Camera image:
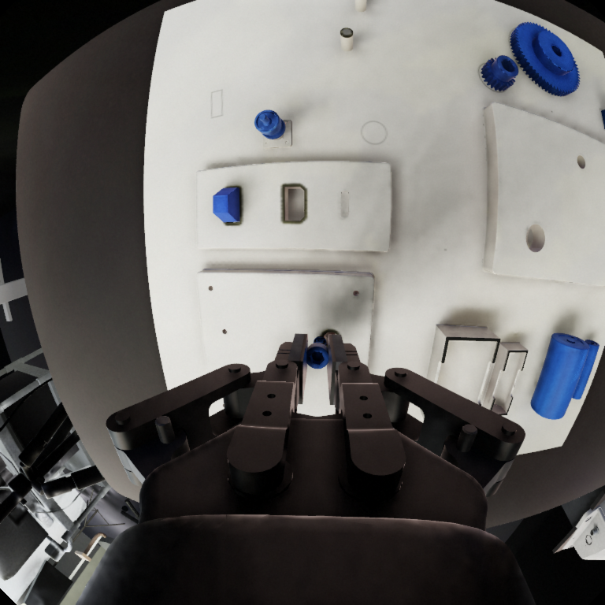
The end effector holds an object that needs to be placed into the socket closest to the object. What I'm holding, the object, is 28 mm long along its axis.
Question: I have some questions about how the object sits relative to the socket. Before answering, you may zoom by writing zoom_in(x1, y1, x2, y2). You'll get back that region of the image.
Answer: zoom_in(260, 300, 360, 400)
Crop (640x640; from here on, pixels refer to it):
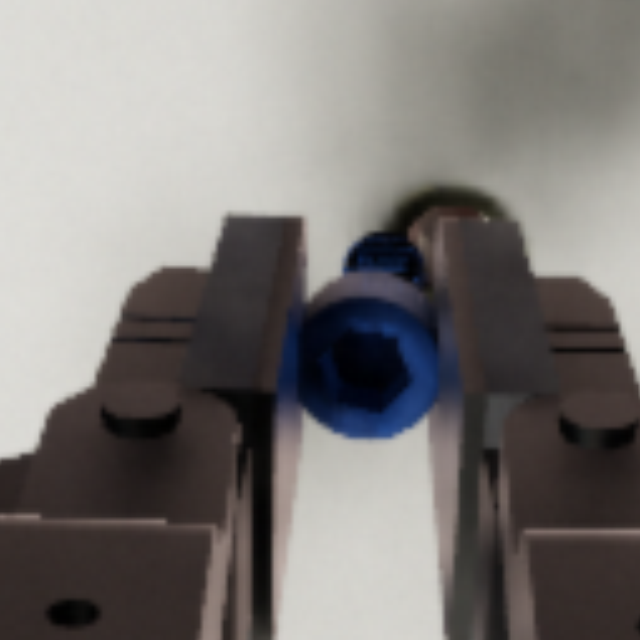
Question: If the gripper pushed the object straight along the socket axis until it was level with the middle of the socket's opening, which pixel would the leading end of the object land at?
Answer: (385, 266)
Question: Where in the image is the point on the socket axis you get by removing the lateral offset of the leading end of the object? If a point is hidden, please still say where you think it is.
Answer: (453, 253)
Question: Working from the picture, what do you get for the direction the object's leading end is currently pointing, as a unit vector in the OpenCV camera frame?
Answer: [0.11, -0.16, 0.98]
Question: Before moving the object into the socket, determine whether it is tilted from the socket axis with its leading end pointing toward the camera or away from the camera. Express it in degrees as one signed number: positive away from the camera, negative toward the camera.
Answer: +7
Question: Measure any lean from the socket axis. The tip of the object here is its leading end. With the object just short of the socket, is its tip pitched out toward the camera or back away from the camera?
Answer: Back away from the camera
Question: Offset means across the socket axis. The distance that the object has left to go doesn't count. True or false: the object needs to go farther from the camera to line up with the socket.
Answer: False
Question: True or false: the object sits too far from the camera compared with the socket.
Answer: True
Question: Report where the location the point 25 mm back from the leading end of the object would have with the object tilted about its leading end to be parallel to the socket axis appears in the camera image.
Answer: (357, 389)
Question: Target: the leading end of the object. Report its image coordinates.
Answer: (385, 269)
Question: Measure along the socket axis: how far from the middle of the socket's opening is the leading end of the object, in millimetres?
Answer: 0.7 mm
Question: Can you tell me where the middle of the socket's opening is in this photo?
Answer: (453, 250)
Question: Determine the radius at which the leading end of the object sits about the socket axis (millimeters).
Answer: 6.7 mm
